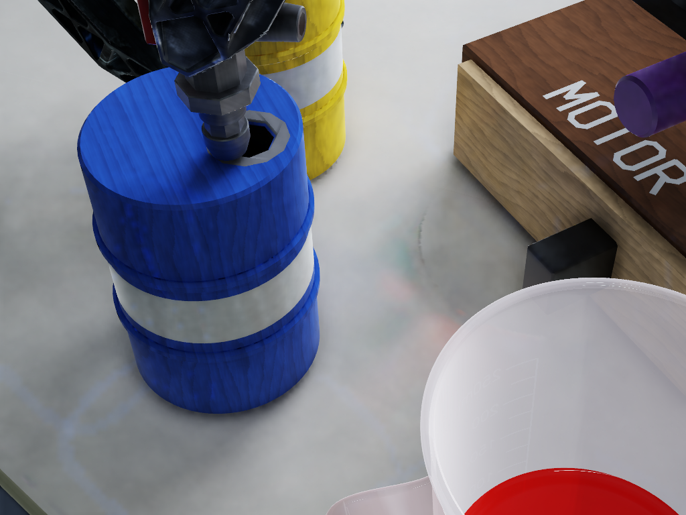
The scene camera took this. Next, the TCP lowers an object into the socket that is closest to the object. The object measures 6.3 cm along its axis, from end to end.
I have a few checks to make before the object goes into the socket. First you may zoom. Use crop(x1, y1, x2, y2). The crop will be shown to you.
crop(110, 50, 320, 260)
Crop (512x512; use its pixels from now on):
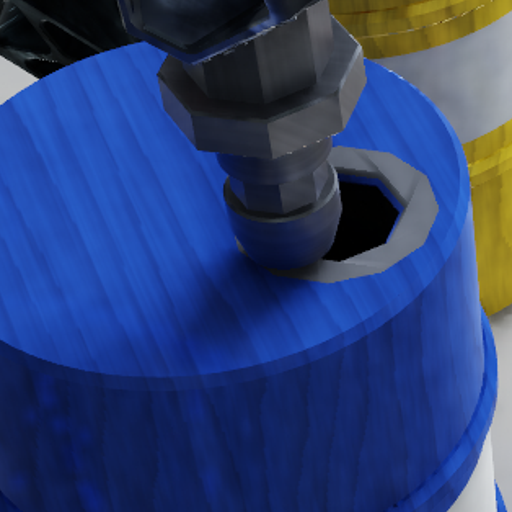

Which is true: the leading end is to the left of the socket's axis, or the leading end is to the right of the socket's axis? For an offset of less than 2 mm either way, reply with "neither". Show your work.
Leading end at [289, 241], socket at [334, 212]
Gap along the axis ≈ 1.0 mm
Pushed straight in, it lands at [290, 248]
Its miss has a component of 47.9 px to the left
Scale that way ≈ 9.36 px/mm
Offset = 47.9 / 9.36 = 5.1 mm
So: left

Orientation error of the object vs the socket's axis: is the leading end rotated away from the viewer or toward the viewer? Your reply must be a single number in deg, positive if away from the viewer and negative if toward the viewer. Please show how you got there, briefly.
If it were straight, the object would be seen about 50° from end-on
It's seen about 50° from end-on
Its rear end leans 50 - 50 = 0°
So: 0

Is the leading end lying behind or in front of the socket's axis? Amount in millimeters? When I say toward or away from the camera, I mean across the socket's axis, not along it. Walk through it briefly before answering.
Leading end at [289, 241], socket at [334, 212]
Gap along the axis ≈ 1.0 mm
Pushed straight in, it lands at [290, 248]
Its miss has a component of 29.8 px toward the viewer
Scale that way ≈ 6.06 px/mm
Offset = 29.8 / 6.06 = 4.9 mm
So: in front, 4.9 mm
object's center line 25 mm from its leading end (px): [257, 49]
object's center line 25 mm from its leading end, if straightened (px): [261, 49]
